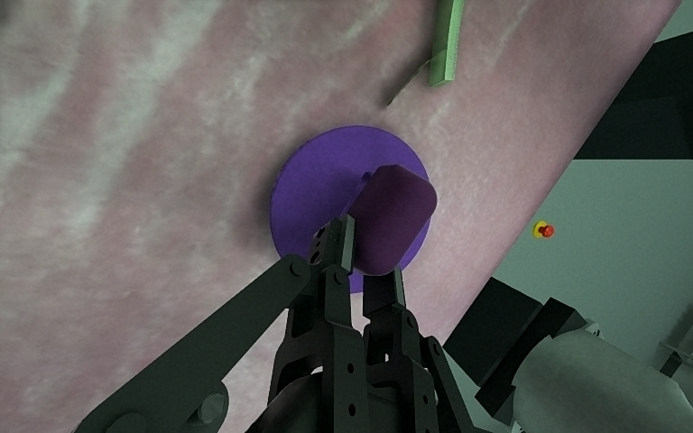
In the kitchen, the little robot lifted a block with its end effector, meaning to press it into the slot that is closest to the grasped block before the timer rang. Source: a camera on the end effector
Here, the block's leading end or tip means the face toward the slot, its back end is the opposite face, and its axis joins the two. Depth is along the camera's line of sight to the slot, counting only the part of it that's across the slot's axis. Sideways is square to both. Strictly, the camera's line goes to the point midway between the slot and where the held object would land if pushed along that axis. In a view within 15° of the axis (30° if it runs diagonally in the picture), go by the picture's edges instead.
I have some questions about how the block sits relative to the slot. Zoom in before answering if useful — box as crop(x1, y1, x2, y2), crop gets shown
crop(220, 120, 440, 340)
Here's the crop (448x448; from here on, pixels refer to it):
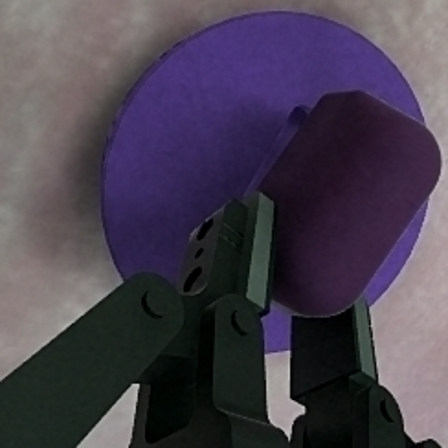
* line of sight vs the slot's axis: 25°
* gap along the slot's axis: 25.3 mm
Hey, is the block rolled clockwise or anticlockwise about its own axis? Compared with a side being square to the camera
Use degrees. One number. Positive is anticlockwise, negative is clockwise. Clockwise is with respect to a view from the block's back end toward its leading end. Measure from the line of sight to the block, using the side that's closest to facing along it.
-17
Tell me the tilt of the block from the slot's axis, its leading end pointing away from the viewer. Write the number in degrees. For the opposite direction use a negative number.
-1
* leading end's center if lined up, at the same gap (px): x=312, y=214
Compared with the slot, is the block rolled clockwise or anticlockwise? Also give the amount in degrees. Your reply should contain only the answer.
clockwise, 8°
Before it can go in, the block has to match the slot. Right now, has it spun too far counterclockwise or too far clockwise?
clockwise
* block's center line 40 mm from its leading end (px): x=375, y=221
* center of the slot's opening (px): x=284, y=196
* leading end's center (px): x=300, y=194
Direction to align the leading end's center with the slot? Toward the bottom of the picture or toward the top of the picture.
down
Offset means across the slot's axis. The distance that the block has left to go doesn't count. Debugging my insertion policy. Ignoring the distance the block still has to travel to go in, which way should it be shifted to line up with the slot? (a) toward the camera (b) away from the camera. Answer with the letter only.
b
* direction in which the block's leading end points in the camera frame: [-0.36, -0.16, 0.92]
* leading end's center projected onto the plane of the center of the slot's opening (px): x=273, y=179
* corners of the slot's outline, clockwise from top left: x=298, y=99, x=357, y=139, x=271, y=286, x=207, y=256
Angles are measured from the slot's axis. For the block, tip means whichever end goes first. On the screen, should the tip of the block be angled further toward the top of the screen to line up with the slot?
Yes
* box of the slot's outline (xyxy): [207, 99, 357, 286]
